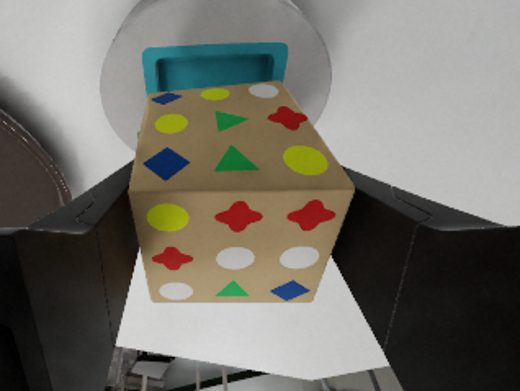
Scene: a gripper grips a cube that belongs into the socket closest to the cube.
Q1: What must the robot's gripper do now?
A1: Tilt the cube's tail end 7° away from the camera, pivoting on its leading end. Twist it 3° clockwise, as seen from its tail end. Move the cube 0.8 mm toward the camera. Then push it straight in.

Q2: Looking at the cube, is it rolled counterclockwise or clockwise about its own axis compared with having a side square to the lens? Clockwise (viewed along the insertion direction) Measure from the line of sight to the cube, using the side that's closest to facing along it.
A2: Clockwise

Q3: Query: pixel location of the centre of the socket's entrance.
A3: [212, 104]

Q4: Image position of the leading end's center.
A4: [216, 138]

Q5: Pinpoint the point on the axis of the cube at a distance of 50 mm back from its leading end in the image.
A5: [232, 237]

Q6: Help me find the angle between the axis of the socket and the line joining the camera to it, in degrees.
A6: 38°

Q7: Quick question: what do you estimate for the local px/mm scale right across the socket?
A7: 1.9

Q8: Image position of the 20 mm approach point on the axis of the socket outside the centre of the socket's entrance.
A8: [216, 129]

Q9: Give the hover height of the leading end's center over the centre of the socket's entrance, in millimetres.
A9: 25.1 mm

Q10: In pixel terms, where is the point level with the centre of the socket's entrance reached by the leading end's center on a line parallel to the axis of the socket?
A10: [212, 105]

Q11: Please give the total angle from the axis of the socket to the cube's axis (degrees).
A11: 7°
